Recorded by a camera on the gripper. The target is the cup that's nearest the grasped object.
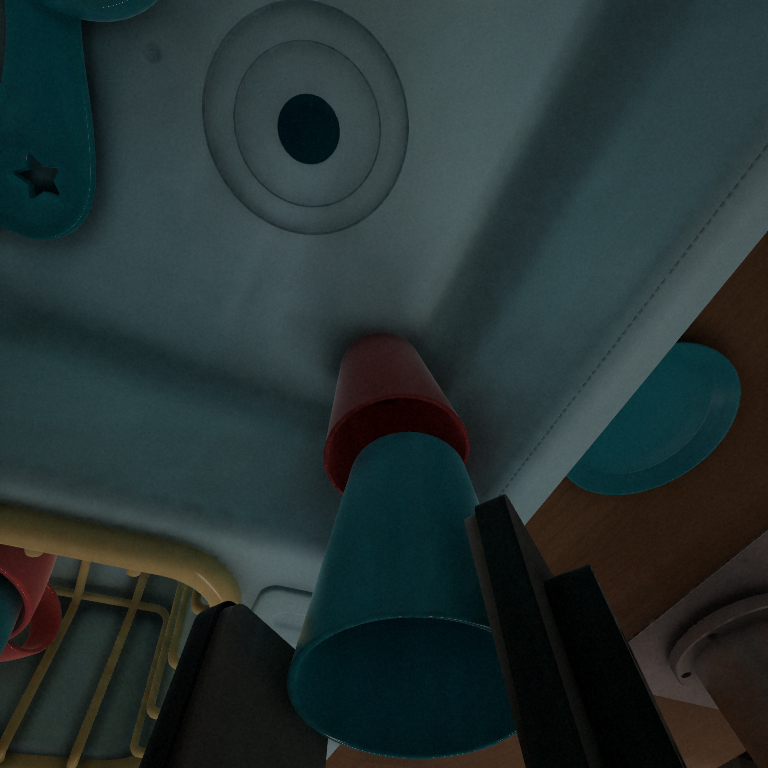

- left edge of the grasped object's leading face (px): (351, 486)

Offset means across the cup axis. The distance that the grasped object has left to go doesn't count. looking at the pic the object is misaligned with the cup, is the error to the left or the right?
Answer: to the right

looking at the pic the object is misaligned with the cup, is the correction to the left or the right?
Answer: to the left
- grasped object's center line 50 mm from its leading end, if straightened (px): (449, 679)
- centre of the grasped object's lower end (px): (408, 479)
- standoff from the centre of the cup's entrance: 9 mm
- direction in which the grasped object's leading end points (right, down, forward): [0.03, -0.47, 0.88]

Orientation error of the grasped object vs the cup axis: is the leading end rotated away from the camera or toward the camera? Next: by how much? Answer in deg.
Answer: away, 3 degrees

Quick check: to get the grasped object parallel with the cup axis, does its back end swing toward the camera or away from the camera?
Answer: away

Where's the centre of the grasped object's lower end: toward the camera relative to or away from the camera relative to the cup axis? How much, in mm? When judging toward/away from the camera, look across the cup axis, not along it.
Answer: away, 1 mm

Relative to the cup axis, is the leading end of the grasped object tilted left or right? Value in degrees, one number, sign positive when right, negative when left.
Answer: +7

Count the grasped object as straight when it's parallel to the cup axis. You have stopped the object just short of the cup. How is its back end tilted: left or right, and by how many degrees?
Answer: Left, 7°
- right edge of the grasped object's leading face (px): (466, 472)
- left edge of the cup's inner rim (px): (329, 471)
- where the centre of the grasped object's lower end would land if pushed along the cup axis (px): (403, 457)
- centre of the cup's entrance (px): (397, 457)
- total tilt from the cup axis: 7 degrees
